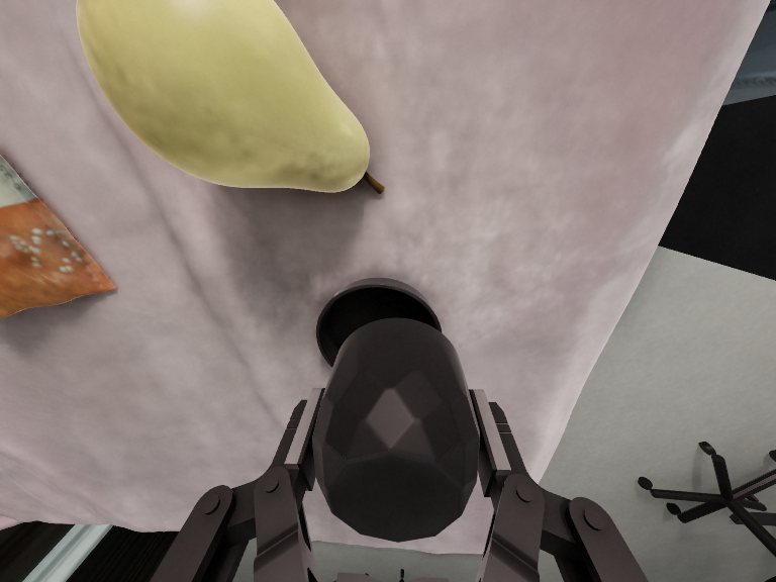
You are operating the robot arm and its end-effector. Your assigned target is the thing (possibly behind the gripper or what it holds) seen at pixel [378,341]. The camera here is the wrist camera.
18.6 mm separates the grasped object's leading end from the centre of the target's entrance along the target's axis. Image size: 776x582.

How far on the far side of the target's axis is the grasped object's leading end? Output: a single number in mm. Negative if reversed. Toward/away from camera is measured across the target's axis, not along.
8.4
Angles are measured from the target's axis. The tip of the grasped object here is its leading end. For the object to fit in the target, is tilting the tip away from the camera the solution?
No
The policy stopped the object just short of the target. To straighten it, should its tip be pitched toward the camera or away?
Its tip should be pitched toward the camera.
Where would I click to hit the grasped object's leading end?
(397, 373)
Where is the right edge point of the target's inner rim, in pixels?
(438, 346)
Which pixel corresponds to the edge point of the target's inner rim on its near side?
(381, 287)
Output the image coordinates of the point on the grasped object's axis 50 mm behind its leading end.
(395, 454)
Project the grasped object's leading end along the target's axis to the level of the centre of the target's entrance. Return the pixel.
(398, 353)
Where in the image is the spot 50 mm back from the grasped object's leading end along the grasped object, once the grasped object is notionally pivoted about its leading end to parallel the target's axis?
(394, 461)
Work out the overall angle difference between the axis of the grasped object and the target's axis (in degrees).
6°
